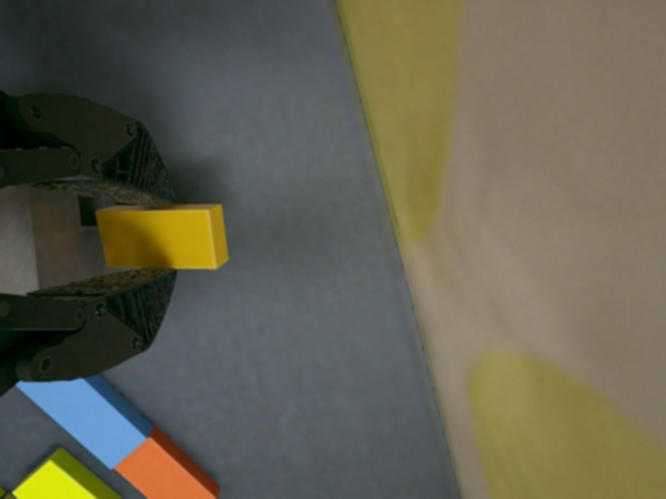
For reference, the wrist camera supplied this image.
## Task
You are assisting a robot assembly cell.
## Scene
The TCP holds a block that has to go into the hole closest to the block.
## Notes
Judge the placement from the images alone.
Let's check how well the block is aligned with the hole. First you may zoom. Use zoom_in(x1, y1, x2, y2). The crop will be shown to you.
zoom_in(10, 90, 320, 400)
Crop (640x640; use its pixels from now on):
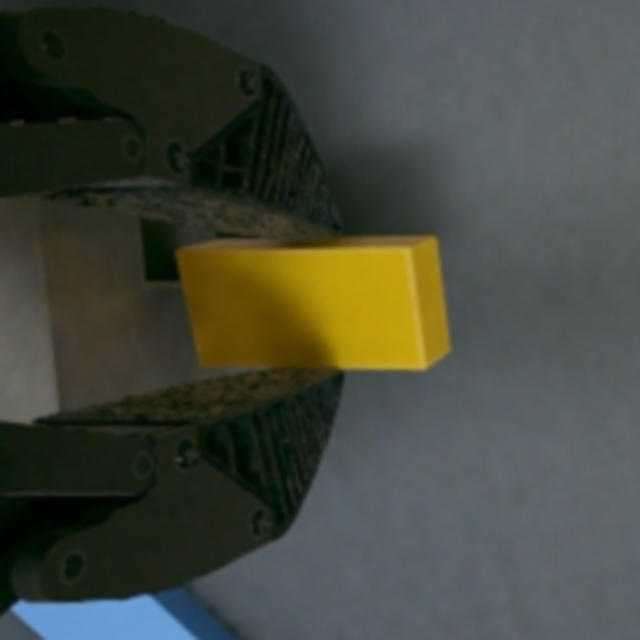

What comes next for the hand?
Swing the block's tail end 7.1° away from the camera, pivoting on its leading end. Roll it 10.7° clockwise, as seen from its tail end. Shift the block 21.5 mm up in the image and 4.6 mm away from the camera. Then slide it straight in.

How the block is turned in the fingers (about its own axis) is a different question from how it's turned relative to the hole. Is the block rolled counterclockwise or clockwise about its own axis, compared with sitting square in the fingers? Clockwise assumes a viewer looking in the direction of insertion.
Counterclockwise

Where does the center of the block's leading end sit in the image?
(207, 302)

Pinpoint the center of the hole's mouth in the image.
(166, 214)

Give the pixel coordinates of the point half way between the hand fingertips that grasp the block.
(323, 302)

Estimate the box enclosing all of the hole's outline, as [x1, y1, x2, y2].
[132, 138, 197, 284]

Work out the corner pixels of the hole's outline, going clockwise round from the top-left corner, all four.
(132, 138), (186, 149), (197, 281), (145, 284)

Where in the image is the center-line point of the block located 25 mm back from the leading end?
(302, 302)

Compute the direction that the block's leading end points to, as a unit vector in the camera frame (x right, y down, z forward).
[-0.99, -0.01, 0.17]

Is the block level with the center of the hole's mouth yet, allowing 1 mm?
No

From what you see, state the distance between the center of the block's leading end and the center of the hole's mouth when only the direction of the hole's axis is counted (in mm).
11.2

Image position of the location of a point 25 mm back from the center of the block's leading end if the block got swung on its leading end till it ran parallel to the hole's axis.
(309, 299)

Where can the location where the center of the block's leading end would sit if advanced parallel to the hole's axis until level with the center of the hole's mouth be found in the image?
(162, 303)
